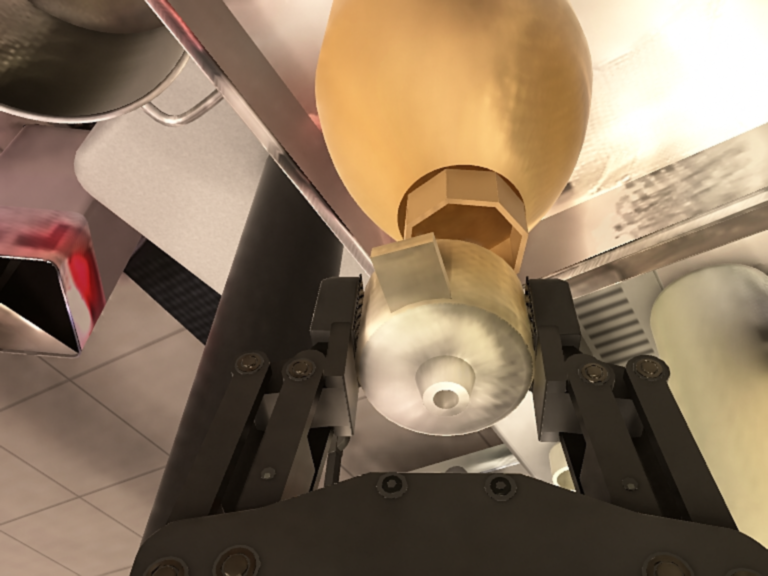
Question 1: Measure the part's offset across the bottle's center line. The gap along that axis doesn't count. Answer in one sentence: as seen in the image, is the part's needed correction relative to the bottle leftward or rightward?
Its needed correction is rightward.

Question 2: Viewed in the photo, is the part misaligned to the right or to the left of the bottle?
Left

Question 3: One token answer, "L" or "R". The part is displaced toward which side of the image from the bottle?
L

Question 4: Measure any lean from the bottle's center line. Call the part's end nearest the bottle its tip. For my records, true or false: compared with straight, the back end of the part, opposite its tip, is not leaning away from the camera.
True

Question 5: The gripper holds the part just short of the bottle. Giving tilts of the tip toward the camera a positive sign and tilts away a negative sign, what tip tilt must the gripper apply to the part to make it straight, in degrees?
+8°

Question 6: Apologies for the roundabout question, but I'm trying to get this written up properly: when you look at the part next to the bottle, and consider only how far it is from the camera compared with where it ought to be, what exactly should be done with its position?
Move it closer to the camera

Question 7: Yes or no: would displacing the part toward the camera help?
Yes

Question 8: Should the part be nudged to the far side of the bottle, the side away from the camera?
No
